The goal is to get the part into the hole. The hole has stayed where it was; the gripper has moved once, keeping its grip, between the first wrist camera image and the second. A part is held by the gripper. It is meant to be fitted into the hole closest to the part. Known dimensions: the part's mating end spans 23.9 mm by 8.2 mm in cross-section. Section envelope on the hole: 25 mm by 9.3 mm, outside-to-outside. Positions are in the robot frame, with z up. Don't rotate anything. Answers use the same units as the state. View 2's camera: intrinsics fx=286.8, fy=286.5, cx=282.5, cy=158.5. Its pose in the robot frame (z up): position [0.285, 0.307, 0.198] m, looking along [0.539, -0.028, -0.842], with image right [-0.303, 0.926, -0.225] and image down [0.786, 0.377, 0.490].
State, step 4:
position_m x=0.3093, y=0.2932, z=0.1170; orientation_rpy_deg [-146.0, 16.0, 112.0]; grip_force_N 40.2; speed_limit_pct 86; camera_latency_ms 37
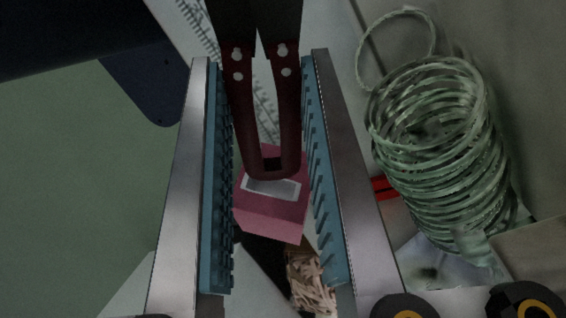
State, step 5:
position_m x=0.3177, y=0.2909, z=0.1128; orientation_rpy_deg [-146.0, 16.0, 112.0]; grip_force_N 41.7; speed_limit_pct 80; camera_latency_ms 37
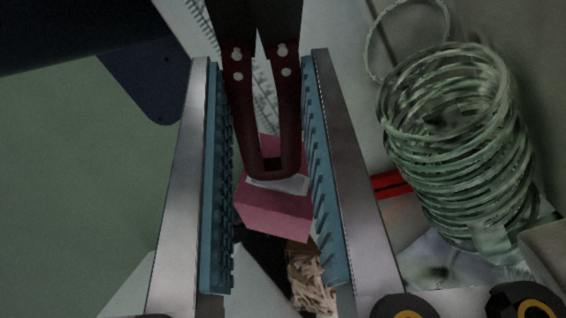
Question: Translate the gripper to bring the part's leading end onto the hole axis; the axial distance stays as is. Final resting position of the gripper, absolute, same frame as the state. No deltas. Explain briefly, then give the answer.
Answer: Now at x=0.3177, y=0.2909, z=0.1128
Move by x=-0.0005, y=0.0015, z=-0.0003
x: 0.3177 - 0.0005 = 0.3172
y: 0.2909 + 0.0015 = 0.2924
z: 0.1128 - 0.0003 = 0.1125
Final answer: x=0.3172, y=0.2924, z=0.1125

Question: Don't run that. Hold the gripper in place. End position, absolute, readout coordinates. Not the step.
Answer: x=0.3177, y=0.2909, z=0.1128
